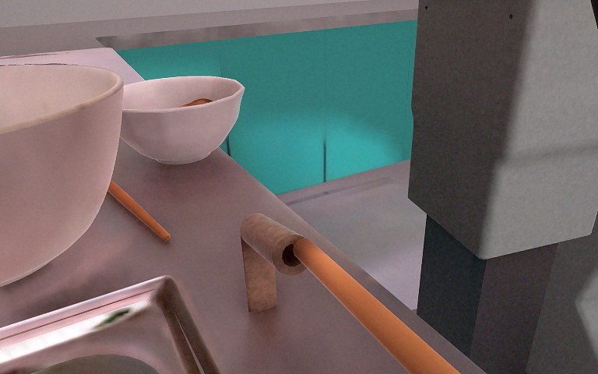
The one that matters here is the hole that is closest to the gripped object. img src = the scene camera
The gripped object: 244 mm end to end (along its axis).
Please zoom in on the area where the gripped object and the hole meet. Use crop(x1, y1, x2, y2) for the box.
crop(250, 210, 350, 310)
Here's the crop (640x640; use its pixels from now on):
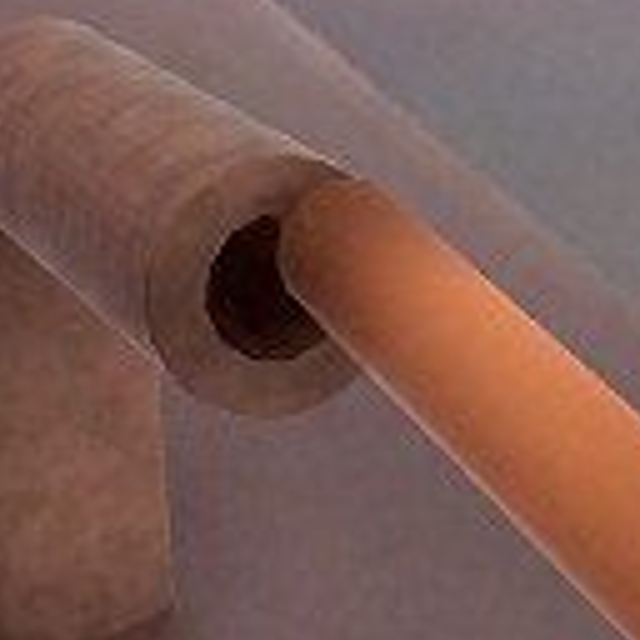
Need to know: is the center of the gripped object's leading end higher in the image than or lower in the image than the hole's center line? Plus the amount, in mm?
Higher, 2.9 mm
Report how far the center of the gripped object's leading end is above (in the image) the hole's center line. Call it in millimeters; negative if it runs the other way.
+2.9
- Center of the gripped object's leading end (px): [331, 234]
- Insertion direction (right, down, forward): [-0.35, -0.09, 0.93]
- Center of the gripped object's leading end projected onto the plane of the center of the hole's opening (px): [322, 228]
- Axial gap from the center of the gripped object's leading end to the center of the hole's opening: 1.3 mm
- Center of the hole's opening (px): [277, 287]
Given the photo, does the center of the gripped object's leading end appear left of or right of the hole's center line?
Right
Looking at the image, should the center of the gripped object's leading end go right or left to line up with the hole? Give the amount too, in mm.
Left, 2.5 mm
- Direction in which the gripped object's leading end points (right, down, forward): [-0.40, -0.27, 0.88]
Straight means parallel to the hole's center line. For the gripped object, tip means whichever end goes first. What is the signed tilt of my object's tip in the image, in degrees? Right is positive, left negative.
-3.3°
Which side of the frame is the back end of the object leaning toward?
Right
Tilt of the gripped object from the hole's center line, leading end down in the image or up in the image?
Up
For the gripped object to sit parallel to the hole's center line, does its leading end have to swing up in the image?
No
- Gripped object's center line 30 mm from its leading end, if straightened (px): [589, 393]
